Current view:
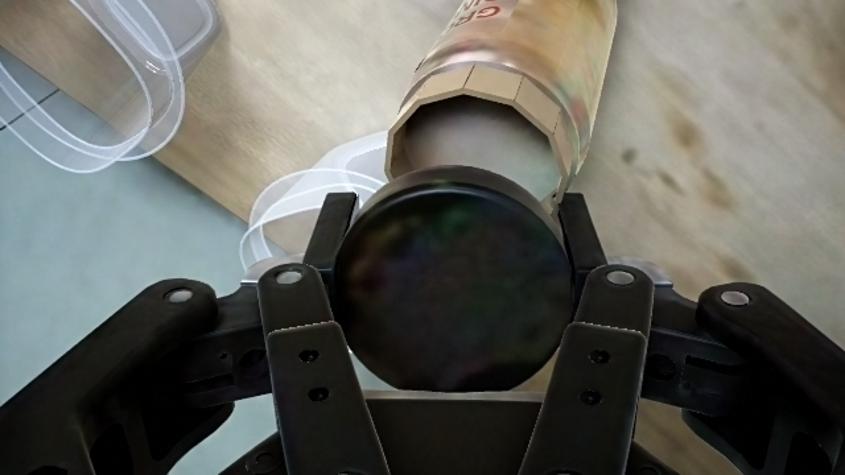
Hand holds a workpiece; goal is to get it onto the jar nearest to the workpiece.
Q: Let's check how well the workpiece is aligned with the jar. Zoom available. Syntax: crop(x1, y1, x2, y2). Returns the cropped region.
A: crop(220, 0, 660, 440)
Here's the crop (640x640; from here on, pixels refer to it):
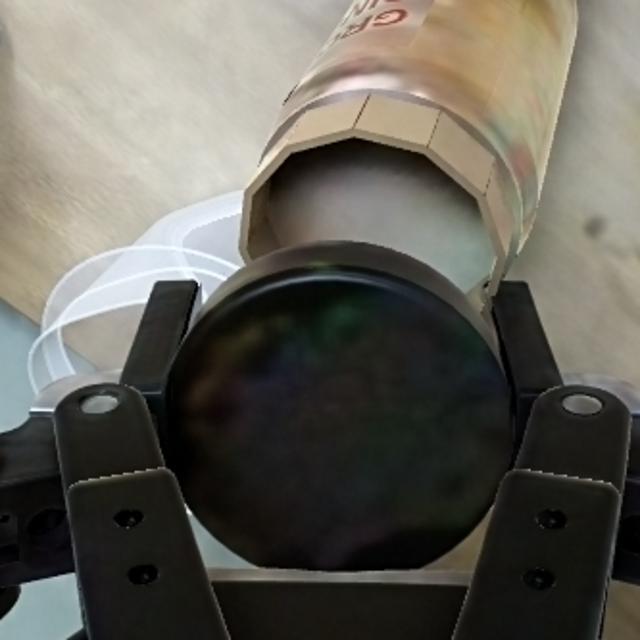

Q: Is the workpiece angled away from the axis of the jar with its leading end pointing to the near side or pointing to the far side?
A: far side

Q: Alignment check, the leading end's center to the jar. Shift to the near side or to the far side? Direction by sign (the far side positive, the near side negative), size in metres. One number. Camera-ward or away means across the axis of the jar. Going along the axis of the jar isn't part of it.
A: -0.0113

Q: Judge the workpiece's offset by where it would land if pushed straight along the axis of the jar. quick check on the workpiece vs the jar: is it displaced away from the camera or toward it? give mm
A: away from the camera, 11.3 mm

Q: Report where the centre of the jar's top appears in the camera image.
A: (368, 252)

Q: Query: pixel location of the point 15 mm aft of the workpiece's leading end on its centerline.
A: (336, 441)

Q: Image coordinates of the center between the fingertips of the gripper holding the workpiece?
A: (340, 328)

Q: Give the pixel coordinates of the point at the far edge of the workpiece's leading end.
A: (293, 528)

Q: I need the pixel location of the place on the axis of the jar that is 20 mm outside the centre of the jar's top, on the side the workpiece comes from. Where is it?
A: (338, 328)

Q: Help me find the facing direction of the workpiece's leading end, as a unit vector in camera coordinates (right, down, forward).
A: [0.07, -0.38, 0.92]

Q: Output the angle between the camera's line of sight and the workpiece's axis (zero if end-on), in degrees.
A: 25°

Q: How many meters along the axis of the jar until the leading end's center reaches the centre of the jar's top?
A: 0.0205 m

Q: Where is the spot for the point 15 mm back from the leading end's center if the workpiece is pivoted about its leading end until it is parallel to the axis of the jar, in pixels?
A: (313, 464)

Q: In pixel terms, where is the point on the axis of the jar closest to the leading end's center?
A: (337, 330)

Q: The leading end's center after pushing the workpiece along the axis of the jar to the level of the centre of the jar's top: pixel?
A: (369, 313)

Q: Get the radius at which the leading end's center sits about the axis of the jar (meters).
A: 0.0118 m
